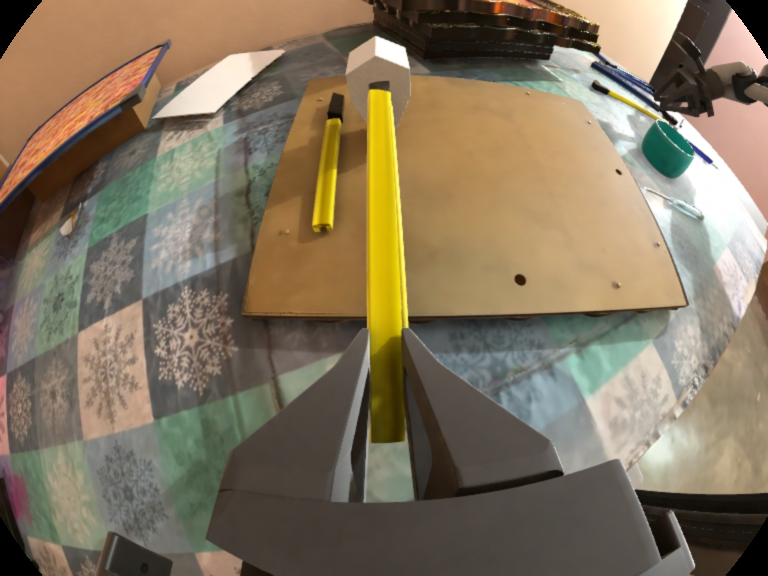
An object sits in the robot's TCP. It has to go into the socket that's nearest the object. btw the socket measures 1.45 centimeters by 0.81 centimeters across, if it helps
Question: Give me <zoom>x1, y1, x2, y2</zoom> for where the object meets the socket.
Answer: <zoom>300, 40, 410, 150</zoom>
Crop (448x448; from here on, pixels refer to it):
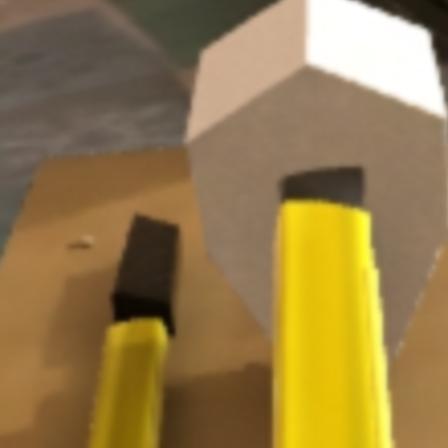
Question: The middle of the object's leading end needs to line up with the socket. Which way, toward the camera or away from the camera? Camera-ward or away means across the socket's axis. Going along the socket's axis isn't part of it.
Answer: Away
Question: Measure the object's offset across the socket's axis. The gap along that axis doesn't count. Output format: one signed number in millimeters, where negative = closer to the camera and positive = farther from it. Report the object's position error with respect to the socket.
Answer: -8.3
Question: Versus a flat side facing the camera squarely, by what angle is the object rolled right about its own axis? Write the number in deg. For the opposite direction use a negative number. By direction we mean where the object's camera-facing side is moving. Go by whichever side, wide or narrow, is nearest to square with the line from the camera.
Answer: 12
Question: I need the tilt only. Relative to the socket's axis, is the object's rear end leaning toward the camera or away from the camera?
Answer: Away
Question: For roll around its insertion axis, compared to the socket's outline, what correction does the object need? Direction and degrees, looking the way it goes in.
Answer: Counterclockwise 16°
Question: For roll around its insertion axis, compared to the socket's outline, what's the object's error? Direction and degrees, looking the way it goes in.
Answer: Clockwise 16°
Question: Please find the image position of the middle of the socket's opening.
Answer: (322, 189)
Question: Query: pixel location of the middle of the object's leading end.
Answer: (323, 220)
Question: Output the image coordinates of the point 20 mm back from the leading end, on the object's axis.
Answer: (325, 305)
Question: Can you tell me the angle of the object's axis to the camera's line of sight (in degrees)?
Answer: 37
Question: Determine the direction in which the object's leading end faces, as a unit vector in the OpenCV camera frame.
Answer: [-0.02, -0.96, 0.28]
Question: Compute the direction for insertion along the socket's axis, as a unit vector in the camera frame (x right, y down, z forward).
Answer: [-0.02, -0.90, 0.43]
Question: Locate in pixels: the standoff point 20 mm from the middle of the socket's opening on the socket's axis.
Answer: (324, 245)
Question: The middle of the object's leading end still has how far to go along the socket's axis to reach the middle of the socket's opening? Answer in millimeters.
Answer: 26.8 mm
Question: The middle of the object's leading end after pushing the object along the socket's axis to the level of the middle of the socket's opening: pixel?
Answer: (321, 146)
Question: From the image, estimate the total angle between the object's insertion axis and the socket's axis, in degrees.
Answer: 9
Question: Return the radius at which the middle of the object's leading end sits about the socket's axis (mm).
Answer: 8.3
